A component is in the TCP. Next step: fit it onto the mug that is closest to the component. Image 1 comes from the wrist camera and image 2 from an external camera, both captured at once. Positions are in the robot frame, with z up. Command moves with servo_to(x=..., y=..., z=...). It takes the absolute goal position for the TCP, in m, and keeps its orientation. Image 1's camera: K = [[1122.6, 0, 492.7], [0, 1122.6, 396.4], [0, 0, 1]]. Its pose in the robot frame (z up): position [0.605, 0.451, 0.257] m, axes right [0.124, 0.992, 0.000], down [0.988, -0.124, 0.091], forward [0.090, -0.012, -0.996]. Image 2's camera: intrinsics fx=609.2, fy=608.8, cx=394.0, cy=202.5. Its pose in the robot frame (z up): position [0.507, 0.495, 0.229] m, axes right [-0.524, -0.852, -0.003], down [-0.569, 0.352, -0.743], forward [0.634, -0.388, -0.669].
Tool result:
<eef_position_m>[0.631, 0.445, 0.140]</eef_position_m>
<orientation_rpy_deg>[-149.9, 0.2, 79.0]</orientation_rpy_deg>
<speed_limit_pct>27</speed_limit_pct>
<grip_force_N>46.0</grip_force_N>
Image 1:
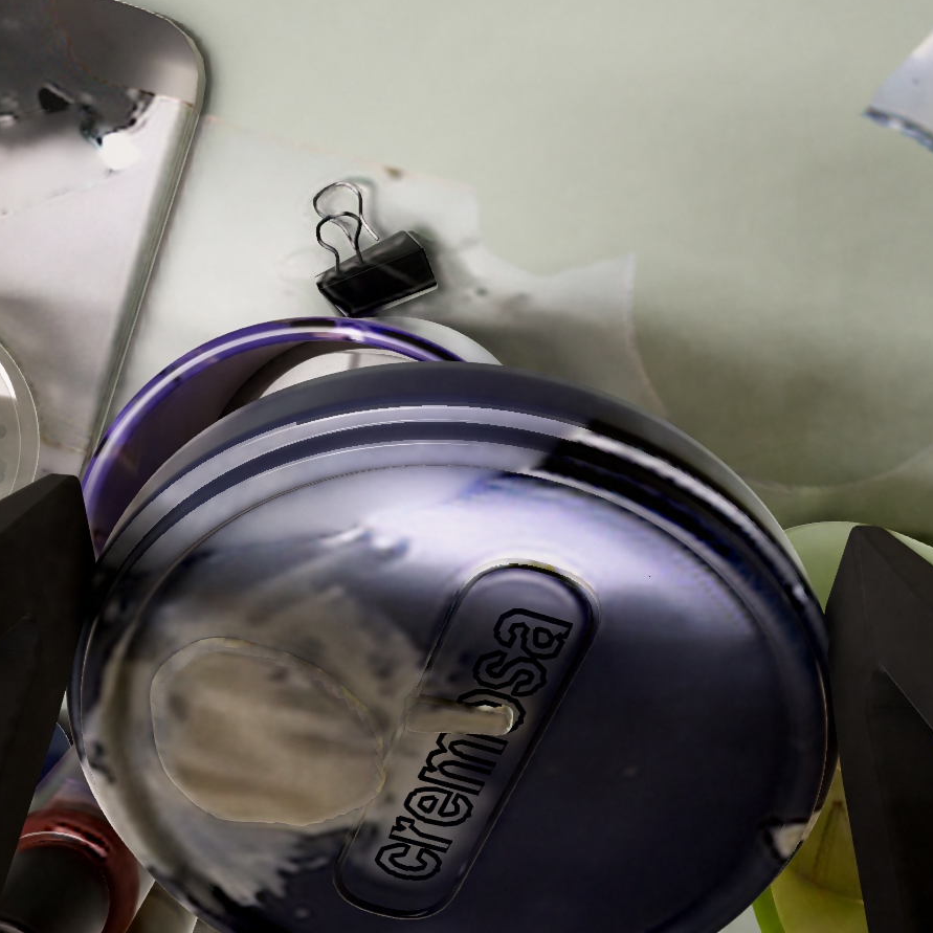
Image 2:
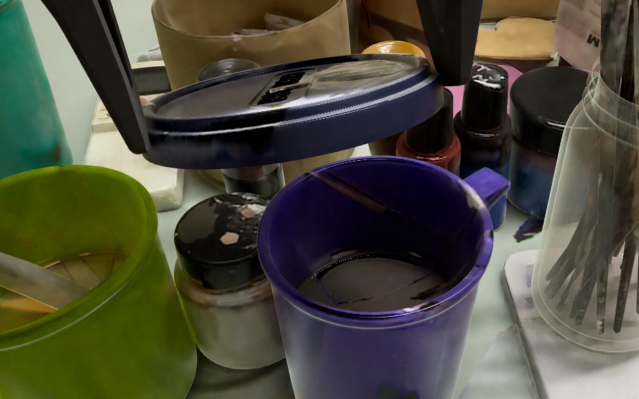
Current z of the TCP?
0.140
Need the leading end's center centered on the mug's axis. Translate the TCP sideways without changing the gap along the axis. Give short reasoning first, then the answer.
Now at [0.631, 0.445, 0.140]
Move by [-0.004, -0.024, 0.000]
x: 0.631 - 0.004 = 0.627
y: 0.445 - 0.024 = 0.421
z: 0.140 + 0.000 = 0.140
=> servo_to(x=0.627, y=0.421, z=0.140)
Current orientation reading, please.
[-149.9, 0.2, 79.0]
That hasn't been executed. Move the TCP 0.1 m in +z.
servo_to(x=0.631, y=0.445, z=0.240)
